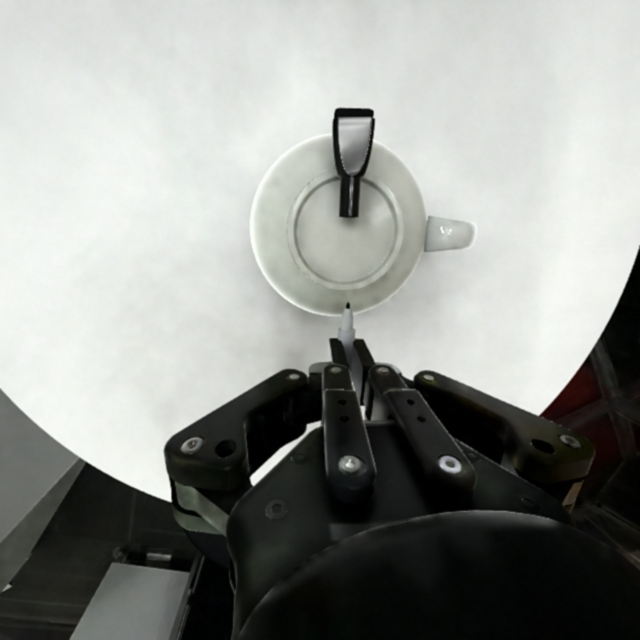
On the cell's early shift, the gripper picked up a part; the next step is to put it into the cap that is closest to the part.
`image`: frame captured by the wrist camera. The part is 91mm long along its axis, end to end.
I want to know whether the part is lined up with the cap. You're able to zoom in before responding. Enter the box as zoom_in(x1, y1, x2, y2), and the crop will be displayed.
zoom_in(280, 190, 450, 360)
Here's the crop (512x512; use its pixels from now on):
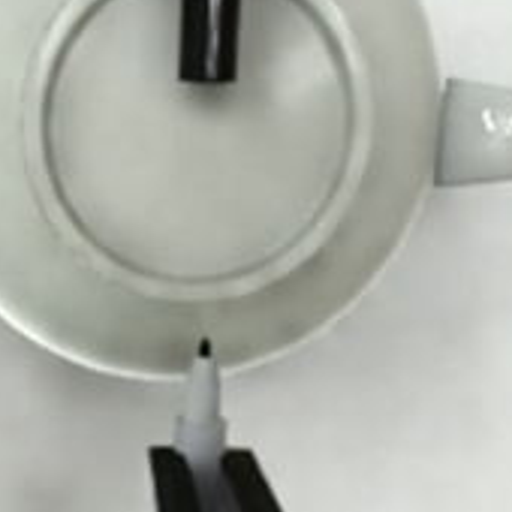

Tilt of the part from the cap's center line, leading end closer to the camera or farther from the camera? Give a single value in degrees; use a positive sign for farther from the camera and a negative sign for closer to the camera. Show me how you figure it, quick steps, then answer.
If it were straight, the part would be seen about 104° from end-on
It's seen about 100° from end-on
Its tail end leans 104 - 100 = 4° closer to the camera, so its leading end points farther from the camera
So: 4
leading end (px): x=205, y=335
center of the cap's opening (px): x=206, y=82
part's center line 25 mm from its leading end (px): x=198, y=464
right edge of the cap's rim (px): x=229, y=82
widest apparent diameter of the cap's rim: 44 px
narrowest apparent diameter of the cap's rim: 2 px
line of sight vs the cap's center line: 88°
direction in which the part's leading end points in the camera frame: [0.03, -0.97, -0.23]
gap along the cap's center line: 44.2 mm
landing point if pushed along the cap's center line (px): x=218, y=82
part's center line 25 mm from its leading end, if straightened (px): x=199, y=461
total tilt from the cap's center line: 4°
